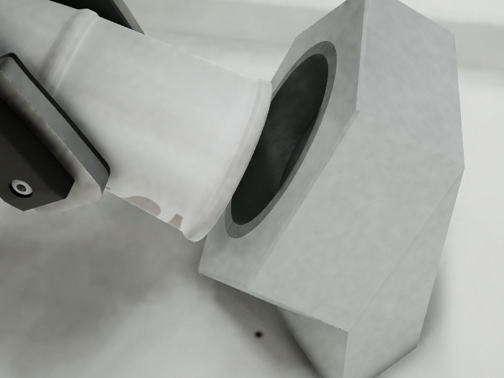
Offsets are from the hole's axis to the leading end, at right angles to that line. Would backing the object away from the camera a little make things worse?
Yes
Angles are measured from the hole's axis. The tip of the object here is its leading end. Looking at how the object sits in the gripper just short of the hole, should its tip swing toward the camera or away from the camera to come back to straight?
Its tip should swing 2.9° away from the camera.
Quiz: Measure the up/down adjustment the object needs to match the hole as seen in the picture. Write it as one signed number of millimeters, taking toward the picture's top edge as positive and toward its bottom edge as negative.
+10.1 mm
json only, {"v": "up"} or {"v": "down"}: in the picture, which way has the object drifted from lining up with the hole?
{"v": "down"}
